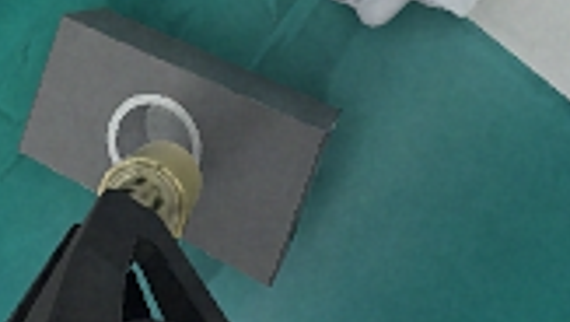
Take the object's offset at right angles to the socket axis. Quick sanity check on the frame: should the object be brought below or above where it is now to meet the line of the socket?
Above
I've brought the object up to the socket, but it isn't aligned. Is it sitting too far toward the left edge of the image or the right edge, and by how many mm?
The right edge, 8 mm
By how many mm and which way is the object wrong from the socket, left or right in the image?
8 mm right
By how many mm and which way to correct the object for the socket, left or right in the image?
8 mm left
